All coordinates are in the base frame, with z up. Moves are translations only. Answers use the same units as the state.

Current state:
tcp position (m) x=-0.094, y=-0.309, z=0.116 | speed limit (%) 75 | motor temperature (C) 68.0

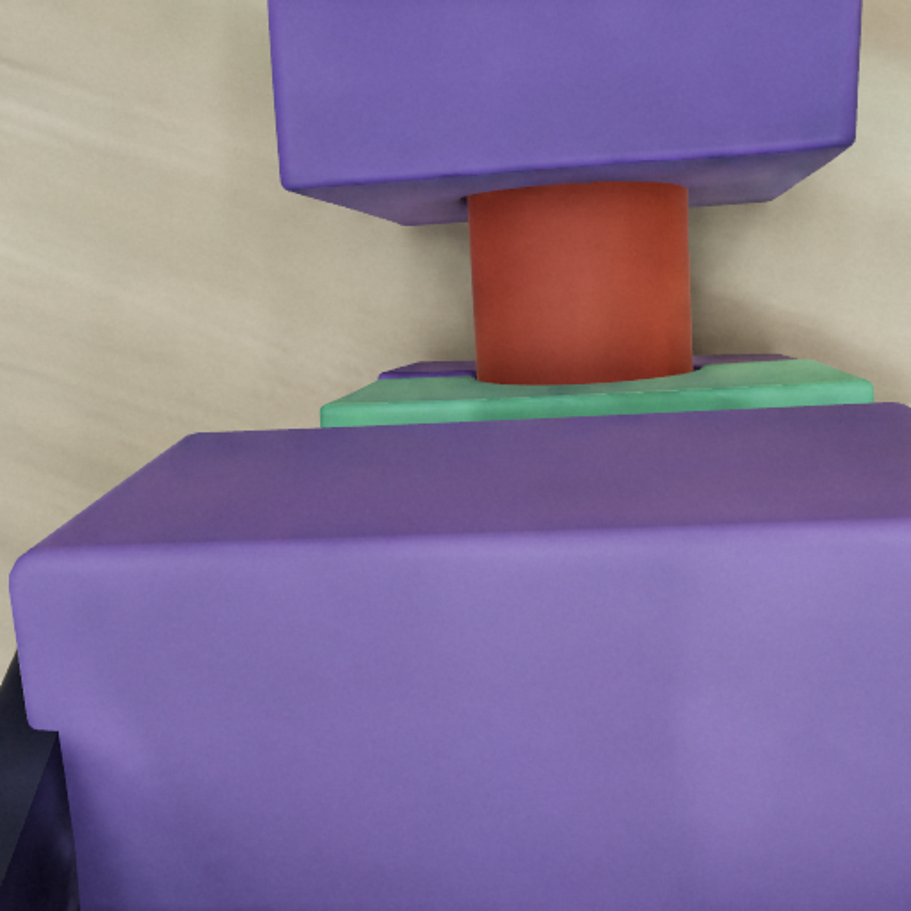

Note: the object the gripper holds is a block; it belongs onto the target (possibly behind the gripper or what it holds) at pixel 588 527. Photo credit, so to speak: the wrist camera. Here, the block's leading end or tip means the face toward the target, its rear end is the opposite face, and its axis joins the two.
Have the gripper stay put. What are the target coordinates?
x=-0.094, y=-0.309, z=0.116
